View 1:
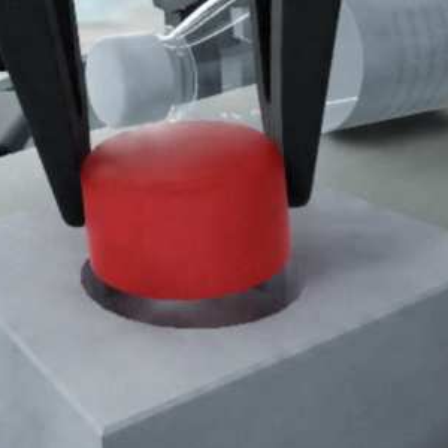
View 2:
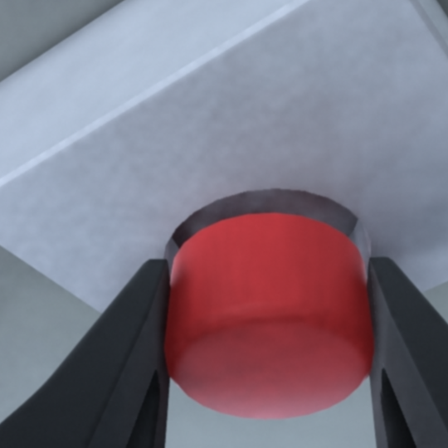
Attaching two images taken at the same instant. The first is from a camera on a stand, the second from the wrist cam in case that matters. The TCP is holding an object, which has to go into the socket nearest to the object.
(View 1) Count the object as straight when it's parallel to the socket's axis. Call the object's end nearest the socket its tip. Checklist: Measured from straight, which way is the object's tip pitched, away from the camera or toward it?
The tip is pitched 2° away from the camera.
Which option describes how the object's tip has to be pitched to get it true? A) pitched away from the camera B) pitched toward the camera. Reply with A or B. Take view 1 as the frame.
B
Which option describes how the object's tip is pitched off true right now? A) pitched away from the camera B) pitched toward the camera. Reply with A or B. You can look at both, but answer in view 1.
A
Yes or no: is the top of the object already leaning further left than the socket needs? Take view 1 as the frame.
yes
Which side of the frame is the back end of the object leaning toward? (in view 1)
Left
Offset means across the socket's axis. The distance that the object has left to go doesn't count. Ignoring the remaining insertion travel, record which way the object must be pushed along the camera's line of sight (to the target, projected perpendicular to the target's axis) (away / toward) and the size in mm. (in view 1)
Toward, 0.6 mm
